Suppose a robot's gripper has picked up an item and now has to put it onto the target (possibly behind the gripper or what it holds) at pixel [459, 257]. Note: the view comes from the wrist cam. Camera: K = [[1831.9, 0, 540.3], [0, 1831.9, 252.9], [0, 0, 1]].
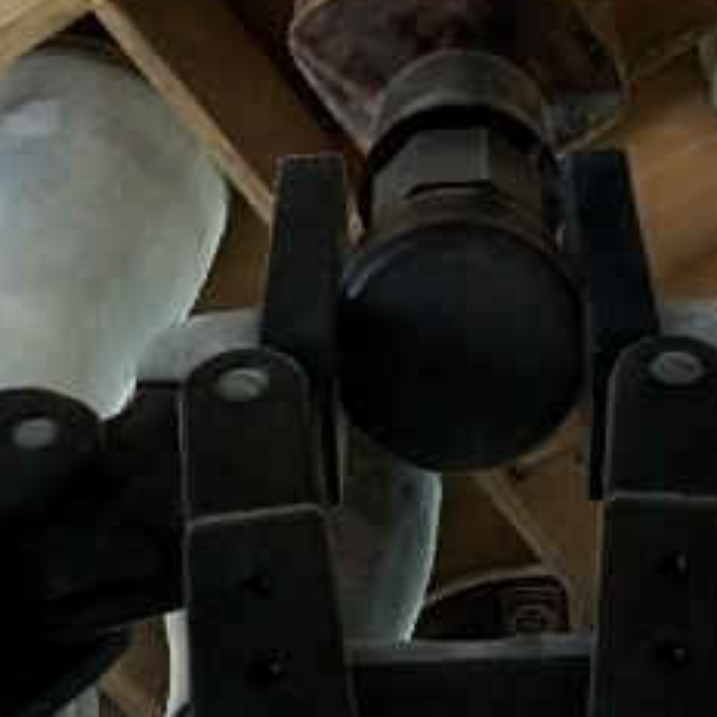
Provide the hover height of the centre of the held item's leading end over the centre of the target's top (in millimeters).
14.8 mm
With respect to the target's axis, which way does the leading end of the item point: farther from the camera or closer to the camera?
Farther
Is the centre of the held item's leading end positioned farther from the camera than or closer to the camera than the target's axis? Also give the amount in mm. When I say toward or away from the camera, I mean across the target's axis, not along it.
Closer, 2.6 mm
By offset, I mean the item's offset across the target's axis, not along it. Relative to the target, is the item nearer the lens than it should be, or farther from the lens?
Nearer
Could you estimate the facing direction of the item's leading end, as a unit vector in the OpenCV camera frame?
[-0.06, -0.25, 0.97]
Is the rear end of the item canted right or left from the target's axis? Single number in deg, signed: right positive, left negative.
+0.8
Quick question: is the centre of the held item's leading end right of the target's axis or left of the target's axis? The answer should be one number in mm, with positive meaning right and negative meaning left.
-0.3
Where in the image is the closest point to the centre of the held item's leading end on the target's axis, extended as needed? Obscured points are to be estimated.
[459, 323]
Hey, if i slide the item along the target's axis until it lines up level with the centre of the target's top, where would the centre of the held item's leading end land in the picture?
[457, 239]
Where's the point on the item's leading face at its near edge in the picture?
[457, 187]
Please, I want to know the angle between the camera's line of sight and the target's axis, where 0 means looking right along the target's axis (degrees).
30.1°
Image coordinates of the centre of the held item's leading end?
[457, 304]
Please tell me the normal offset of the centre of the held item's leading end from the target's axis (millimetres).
2.6 mm
